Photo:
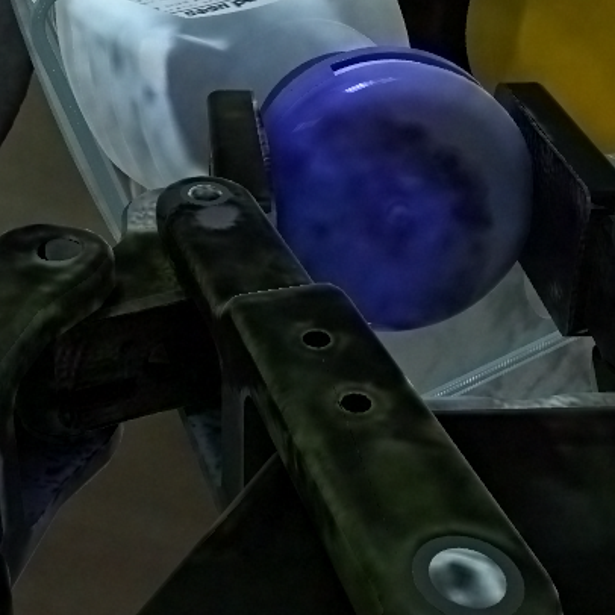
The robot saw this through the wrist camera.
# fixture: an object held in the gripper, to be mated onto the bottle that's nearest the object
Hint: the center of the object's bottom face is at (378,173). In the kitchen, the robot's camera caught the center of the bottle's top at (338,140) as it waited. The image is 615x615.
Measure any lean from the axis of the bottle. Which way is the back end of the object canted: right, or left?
It's canted left.
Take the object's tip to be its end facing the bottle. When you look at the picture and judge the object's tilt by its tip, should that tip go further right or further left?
The tip should go further left.
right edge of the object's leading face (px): (510,173)
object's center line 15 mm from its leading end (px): (398,212)
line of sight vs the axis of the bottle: 28 degrees
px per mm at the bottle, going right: 5.7
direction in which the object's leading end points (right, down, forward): [0.00, -0.29, 0.96]
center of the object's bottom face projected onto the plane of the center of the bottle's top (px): (338,138)
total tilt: 12 degrees
